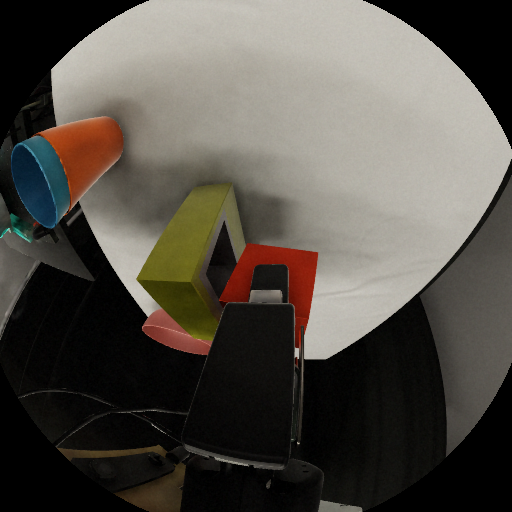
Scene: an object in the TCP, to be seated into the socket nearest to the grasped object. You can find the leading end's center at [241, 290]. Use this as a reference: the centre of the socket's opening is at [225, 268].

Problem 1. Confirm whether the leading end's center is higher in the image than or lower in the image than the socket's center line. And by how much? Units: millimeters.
lower, 17.1 mm
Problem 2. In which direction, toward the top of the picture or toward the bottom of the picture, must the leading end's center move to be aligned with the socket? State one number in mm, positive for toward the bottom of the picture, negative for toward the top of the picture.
-17.1
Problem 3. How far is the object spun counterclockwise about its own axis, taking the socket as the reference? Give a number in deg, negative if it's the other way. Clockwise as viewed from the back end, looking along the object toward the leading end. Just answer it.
-1.5
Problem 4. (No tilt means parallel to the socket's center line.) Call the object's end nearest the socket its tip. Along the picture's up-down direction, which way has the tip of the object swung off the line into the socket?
Upward
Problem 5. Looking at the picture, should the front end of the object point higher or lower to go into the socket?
lower
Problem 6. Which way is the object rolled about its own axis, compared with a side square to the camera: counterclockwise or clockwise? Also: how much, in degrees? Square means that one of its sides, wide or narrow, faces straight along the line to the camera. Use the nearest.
clockwise, 31.4 degrees
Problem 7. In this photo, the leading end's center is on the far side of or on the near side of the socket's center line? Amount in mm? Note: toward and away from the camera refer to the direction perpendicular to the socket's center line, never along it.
Unclear from this view: probably between 0.0 mm and 11.0 mm to the far side. I'd look again from closer, or from another side.
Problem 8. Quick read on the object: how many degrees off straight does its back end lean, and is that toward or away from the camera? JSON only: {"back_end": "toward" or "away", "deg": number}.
{"back_end": "toward", "deg": 7.3}
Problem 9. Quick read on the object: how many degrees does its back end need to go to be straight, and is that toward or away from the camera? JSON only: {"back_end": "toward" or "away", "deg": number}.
{"back_end": "away", "deg": 7.3}
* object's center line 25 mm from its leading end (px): [272, 296]
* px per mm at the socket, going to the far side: 0.4
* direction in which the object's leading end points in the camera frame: [-0.95, -0.14, 0.29]
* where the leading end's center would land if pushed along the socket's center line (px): [227, 290]
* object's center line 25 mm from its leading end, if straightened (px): [273, 290]
